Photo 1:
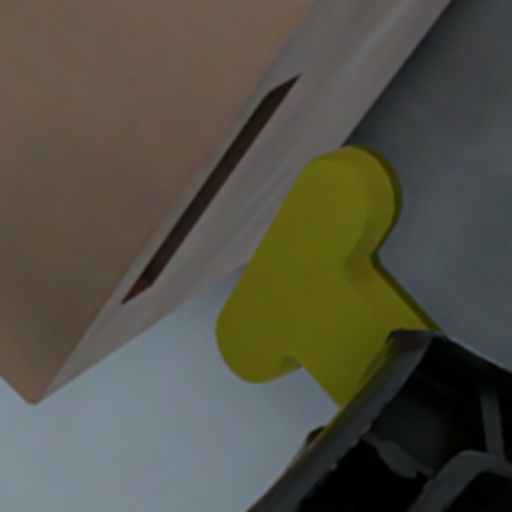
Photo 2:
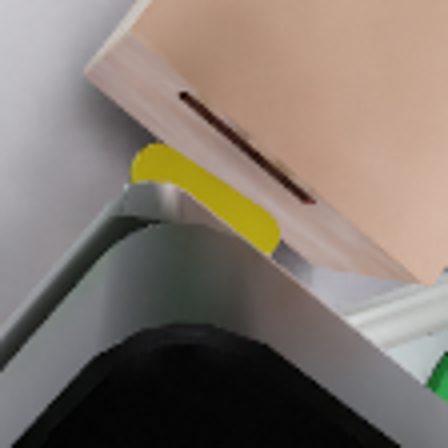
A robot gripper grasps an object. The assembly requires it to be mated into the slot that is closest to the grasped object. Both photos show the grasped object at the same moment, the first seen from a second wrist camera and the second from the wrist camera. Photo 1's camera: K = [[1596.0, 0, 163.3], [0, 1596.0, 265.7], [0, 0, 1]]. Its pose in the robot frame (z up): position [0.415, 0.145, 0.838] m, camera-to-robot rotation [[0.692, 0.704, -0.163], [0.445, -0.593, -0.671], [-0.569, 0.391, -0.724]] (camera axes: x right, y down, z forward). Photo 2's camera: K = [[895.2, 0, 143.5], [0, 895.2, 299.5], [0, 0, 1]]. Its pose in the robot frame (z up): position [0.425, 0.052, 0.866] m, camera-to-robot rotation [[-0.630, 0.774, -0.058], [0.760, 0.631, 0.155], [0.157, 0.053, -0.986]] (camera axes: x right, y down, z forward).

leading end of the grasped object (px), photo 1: (271,234)
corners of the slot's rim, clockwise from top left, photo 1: (268,90), (302,72), (151,286), (116,309)
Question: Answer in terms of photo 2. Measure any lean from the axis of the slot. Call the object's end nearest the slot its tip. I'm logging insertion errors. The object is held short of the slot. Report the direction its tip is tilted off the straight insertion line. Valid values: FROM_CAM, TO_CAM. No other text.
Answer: FROM_CAM
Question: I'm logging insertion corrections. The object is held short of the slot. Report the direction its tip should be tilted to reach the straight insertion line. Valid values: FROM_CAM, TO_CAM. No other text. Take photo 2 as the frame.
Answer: TO_CAM
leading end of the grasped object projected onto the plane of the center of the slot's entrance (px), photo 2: (243,151)
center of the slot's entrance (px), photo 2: (247,149)
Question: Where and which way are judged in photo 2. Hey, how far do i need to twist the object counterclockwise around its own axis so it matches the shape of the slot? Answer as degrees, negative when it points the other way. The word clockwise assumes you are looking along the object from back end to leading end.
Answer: -7
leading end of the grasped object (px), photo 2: (220,182)
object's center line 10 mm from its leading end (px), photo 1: (356,329)
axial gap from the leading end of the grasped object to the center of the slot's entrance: 5.4 mm
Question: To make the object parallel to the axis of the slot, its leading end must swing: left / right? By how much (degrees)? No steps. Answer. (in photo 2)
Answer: 4° right
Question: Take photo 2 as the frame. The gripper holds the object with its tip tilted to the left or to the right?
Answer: The tip is tilted to the left.
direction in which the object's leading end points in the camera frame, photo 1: [-0.60, -0.71, 0.36]
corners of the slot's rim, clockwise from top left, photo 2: (175,95), (185,90), (319,203), (303,203)
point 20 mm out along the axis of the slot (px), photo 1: (399,377)
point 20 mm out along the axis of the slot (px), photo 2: (160,266)
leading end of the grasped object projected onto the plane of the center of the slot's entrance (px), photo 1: (220,186)
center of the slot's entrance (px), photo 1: (205,195)
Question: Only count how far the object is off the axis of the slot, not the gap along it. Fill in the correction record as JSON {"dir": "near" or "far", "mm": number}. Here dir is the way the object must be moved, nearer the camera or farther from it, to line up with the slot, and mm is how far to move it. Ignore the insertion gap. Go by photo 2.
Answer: {"dir": "near", "mm": 2.0}
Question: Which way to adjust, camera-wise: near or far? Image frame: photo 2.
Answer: Near.
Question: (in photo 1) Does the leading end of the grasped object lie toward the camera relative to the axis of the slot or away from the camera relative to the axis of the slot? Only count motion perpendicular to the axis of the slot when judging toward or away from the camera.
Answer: away
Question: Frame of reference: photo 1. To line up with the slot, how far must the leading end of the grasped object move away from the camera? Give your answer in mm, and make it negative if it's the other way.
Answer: -1.6
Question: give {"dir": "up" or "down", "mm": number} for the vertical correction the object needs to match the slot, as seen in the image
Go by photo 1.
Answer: {"dir": "down", "mm": 1.3}
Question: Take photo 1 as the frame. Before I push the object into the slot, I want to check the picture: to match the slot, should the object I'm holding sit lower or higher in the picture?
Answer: lower
